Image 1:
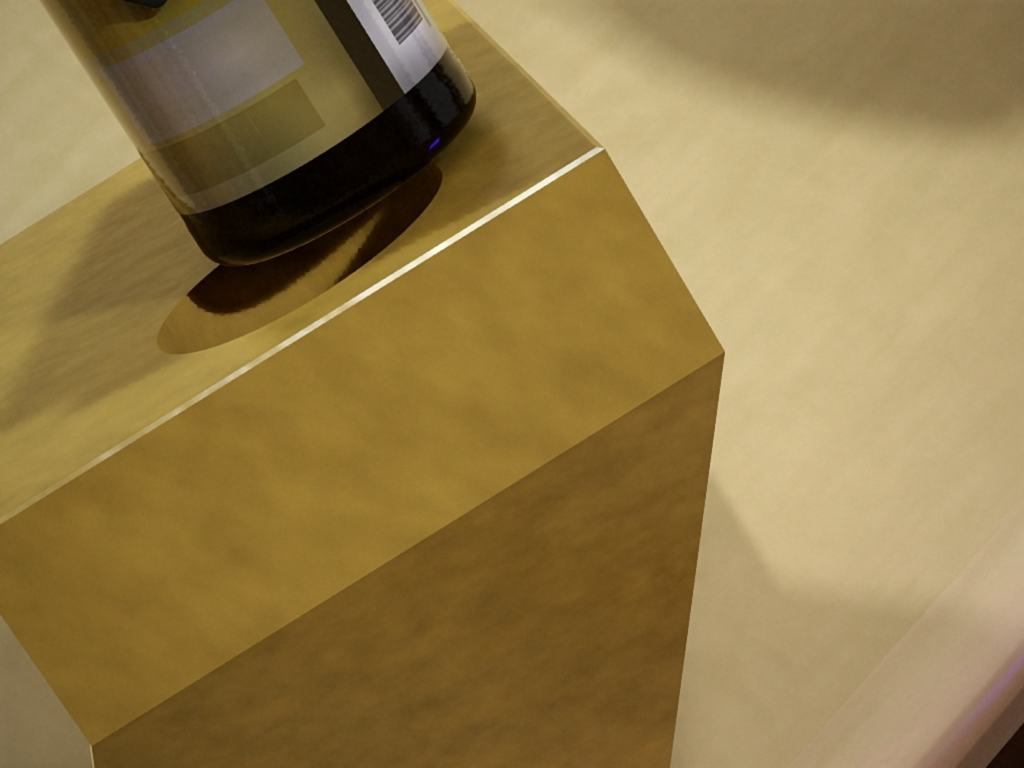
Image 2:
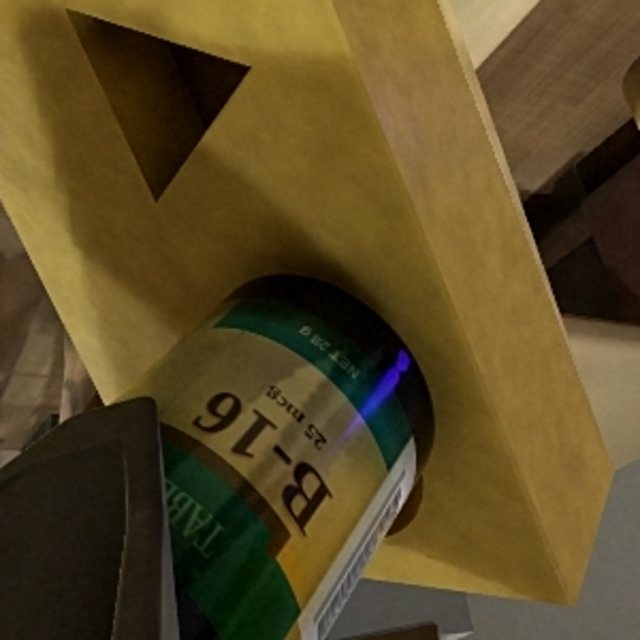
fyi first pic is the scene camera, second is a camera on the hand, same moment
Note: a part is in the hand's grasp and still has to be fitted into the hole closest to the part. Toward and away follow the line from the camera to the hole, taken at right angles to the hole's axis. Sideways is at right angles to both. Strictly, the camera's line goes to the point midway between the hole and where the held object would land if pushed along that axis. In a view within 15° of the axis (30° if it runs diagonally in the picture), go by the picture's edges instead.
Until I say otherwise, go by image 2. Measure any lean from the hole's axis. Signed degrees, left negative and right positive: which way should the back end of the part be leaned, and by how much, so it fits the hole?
+2°
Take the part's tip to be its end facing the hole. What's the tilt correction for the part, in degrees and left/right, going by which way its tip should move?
2° left
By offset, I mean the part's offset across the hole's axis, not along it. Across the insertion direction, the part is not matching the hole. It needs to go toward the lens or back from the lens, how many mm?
Back from the lens, 19.3 mm.
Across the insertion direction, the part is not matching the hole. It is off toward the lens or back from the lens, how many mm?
Toward the lens, 19.3 mm.
